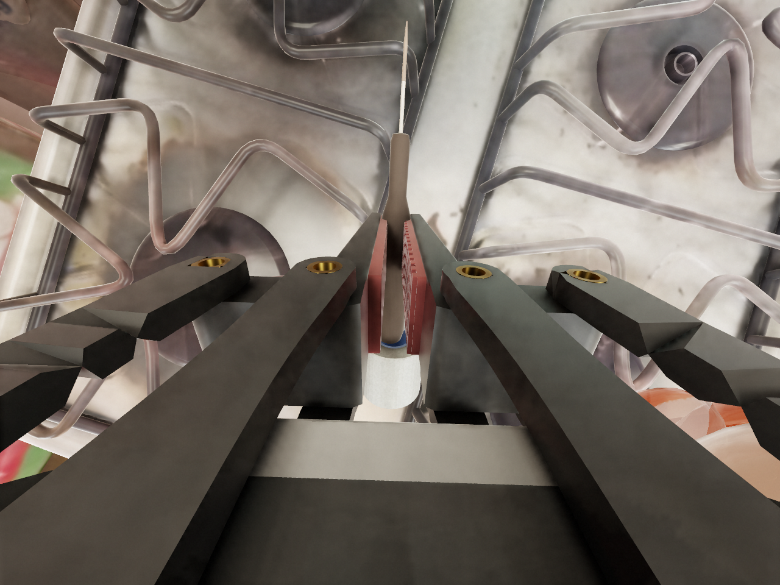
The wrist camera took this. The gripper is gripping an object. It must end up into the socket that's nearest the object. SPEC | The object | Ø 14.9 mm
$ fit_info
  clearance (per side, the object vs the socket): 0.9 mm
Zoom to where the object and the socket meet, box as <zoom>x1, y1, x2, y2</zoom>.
<zoom>320, 220, 470, 370</zoom>
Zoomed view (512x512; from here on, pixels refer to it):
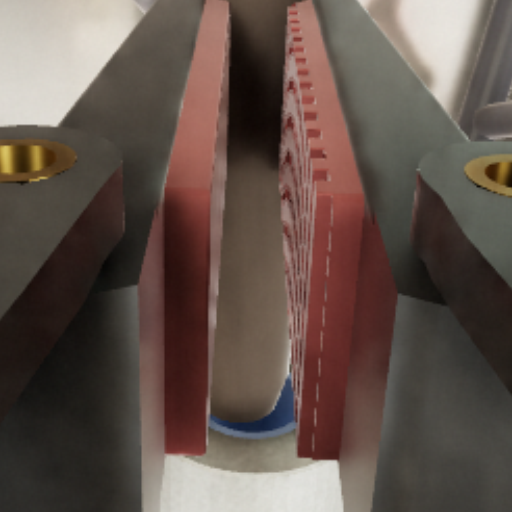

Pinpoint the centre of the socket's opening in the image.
x=250, y=398

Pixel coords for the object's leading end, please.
x=238, y=402

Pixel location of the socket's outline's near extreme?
x=249, y=432

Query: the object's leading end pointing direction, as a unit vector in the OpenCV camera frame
[-0.04, 0.87, 0.49]

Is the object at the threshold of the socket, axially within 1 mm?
yes

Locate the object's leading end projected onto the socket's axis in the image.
x=250, y=396

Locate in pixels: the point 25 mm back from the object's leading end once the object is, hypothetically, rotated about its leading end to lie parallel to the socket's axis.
x=245, y=264

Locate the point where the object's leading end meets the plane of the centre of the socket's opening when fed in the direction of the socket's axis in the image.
x=238, y=404

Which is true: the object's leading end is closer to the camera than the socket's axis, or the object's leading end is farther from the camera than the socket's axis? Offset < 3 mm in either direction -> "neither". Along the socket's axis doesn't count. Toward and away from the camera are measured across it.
neither

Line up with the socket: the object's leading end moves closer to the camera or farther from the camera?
farther

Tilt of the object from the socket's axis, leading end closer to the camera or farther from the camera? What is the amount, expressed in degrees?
1 degree farther
